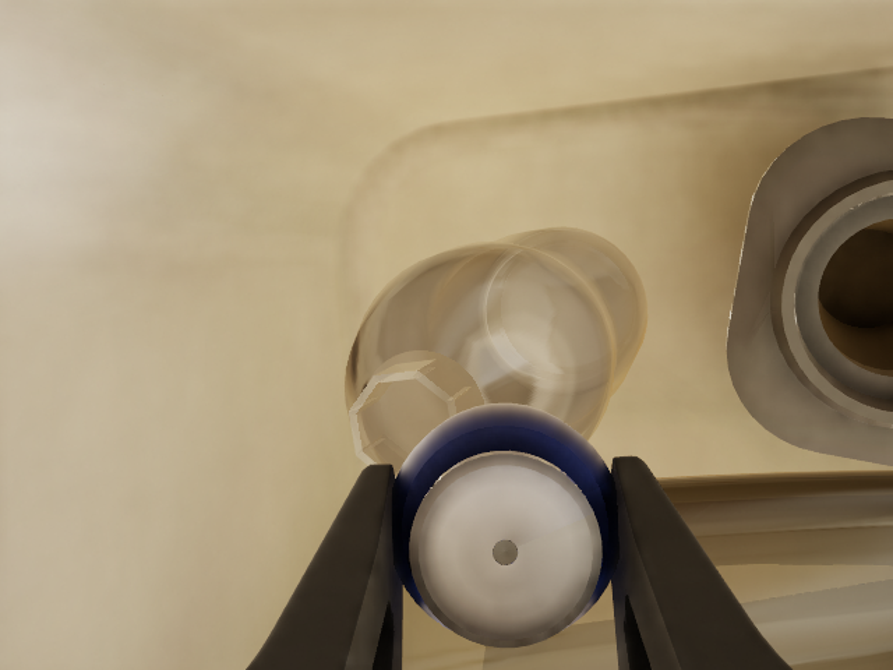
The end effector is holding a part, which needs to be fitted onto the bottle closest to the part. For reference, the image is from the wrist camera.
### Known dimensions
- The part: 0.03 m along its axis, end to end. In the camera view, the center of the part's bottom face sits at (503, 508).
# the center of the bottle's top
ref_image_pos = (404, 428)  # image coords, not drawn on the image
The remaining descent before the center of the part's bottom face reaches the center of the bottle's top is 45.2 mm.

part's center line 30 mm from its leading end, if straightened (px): (439, 603)
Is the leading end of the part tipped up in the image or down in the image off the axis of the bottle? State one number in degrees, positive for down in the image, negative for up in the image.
10
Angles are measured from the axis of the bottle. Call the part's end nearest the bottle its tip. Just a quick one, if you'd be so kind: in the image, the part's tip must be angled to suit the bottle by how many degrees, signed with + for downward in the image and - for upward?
-10°
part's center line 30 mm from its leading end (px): (505, 552)
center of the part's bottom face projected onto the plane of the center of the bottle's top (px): (558, 428)
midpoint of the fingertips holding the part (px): (503, 491)
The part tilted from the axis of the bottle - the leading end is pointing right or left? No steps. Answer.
left
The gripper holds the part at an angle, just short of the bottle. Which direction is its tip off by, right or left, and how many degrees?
Left, 12 degrees
